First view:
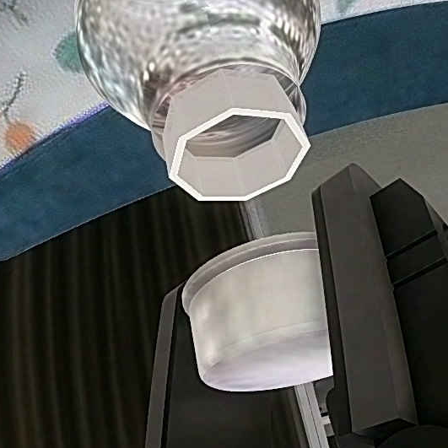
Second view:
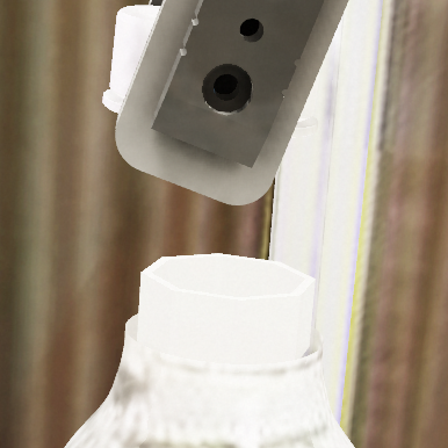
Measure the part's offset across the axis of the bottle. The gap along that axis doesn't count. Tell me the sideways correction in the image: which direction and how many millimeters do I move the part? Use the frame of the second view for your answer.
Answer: Right, 4.5 mm
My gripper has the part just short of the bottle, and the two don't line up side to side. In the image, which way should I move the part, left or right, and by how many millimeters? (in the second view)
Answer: Right, 4.5 mm
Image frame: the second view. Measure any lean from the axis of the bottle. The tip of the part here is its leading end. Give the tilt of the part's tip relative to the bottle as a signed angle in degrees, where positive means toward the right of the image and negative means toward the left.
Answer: -3°
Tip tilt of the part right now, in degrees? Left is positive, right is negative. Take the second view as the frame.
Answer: +3°
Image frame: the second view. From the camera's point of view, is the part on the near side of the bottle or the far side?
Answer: The far side.
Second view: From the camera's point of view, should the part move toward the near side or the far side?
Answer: Toward the near side.
